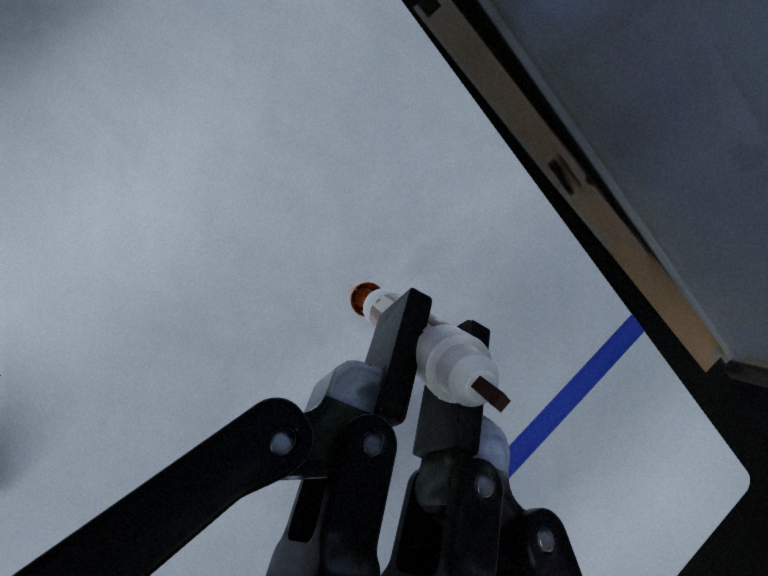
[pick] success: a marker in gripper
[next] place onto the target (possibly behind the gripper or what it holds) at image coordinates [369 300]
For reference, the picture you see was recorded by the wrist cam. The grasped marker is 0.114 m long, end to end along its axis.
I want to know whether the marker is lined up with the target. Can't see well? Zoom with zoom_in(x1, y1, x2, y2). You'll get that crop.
zoom_in(340, 260, 440, 360)
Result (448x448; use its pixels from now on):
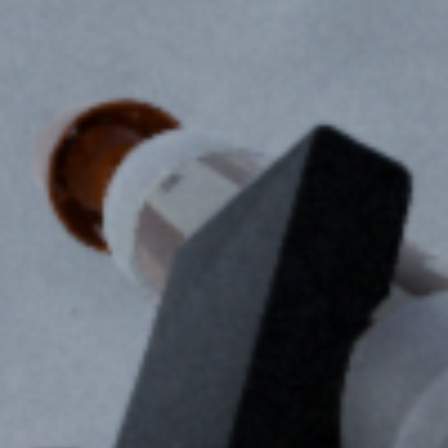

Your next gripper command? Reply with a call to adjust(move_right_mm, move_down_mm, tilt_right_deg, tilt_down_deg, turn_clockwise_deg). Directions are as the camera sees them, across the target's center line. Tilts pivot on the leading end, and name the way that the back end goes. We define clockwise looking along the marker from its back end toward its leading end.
adjust(-2.0, -1.3, 2, -2, 0)

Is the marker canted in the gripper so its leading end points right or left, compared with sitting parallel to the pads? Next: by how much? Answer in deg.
Right, 0.7°
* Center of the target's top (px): (134, 182)
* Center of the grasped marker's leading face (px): (188, 213)
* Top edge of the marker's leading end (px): (189, 126)
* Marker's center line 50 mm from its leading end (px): (320, 318)
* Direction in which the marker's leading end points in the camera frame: [-0.21, -0.11, 0.97]
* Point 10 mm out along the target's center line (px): (153, 192)
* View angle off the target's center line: 13.1°
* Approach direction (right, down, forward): [-0.23, -0.08, 0.97]

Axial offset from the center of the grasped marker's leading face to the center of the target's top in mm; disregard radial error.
Unclear from nearly end-on: about 1 to 22 mm. A look from the side would settle it.
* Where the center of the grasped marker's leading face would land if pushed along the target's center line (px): (151, 193)
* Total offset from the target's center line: 2.4 mm
